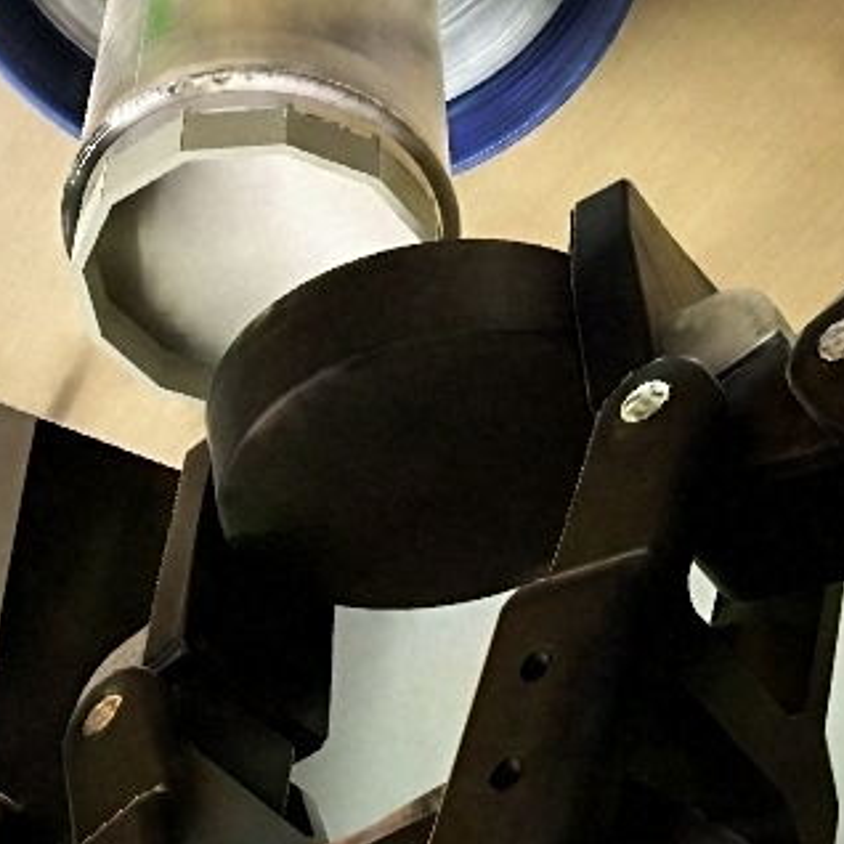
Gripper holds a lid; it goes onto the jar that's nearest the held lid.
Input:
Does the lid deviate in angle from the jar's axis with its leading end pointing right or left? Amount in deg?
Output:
Left, 9°
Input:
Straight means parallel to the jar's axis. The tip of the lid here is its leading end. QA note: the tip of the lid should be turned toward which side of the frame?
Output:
Right
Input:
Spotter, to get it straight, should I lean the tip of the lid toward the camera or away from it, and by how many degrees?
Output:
Away from the camera, 5°
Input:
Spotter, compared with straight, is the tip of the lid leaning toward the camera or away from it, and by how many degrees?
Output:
Toward the camera, 5°
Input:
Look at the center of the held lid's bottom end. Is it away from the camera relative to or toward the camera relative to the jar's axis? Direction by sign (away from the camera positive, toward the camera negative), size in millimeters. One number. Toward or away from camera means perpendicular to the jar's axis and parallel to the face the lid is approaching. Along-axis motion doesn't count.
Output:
-3
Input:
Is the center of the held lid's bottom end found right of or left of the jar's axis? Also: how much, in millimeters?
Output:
Right, 20 mm
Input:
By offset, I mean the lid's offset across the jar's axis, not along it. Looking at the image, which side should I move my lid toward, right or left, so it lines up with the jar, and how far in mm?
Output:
Left, 20 mm
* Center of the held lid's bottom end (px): (433, 396)
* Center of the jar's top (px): (259, 292)
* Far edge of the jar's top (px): (264, 420)
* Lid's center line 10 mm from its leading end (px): (450, 467)
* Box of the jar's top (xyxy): [73, 145, 441, 417]
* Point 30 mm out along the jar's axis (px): (248, 479)
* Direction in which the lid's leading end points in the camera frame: [-0.21, -0.77, 0.61]
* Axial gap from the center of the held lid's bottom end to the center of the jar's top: 20 mm
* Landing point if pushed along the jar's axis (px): (427, 275)
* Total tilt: 10°
